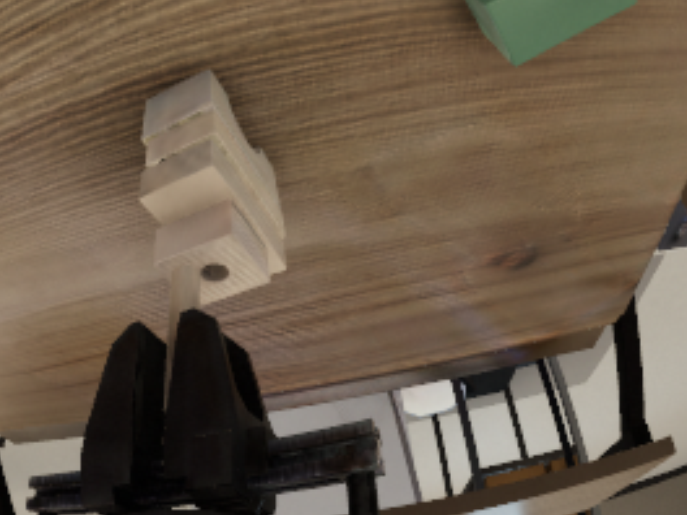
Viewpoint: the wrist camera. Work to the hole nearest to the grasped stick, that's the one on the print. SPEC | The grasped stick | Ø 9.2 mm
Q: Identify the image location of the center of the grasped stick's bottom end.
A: (185, 273)
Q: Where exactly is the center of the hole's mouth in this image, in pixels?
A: (214, 273)
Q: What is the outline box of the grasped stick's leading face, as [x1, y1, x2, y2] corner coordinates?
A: [171, 264, 200, 282]
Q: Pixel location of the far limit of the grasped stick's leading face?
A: (186, 282)
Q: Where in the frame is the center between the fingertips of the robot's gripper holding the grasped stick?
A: (181, 337)
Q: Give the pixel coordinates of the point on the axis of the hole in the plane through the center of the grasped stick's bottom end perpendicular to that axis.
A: (215, 288)
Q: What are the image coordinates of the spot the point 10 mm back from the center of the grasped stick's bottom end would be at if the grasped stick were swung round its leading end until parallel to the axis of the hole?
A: (185, 299)
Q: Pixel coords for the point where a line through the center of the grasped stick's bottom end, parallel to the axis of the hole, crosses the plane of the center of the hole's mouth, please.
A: (186, 258)
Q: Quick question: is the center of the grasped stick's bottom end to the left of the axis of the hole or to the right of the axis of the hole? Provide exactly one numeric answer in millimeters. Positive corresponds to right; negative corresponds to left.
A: -9
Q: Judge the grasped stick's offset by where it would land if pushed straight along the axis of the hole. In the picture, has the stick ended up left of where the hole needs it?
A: Yes
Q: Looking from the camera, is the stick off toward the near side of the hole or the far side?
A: Near side
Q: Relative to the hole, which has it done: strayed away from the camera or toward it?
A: toward
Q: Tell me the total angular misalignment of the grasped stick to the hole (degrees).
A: 1°
